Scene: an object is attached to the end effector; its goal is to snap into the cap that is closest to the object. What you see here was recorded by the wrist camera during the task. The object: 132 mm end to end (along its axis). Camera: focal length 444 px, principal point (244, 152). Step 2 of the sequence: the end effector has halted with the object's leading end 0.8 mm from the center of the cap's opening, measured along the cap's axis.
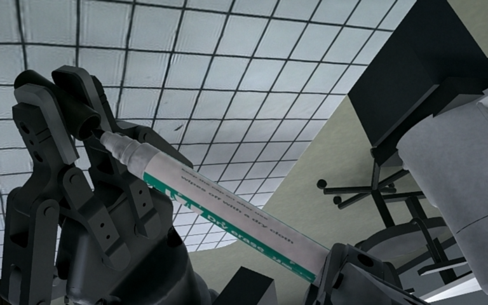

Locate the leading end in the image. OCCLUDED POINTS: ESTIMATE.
(91, 129)

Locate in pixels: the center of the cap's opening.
(89, 127)

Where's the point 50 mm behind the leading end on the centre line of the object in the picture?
(177, 180)

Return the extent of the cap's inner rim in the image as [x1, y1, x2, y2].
[78, 115, 99, 138]

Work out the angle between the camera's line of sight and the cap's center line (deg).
60°

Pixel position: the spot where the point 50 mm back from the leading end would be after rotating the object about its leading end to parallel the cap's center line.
(173, 187)

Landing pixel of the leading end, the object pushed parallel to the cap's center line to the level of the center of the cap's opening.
(90, 128)

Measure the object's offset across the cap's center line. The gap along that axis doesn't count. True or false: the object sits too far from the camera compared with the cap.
True

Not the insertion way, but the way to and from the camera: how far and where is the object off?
1.6 mm too far from the camera

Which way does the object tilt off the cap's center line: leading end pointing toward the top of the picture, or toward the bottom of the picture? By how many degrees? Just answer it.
Down, 4°

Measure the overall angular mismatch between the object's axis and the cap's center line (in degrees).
5°
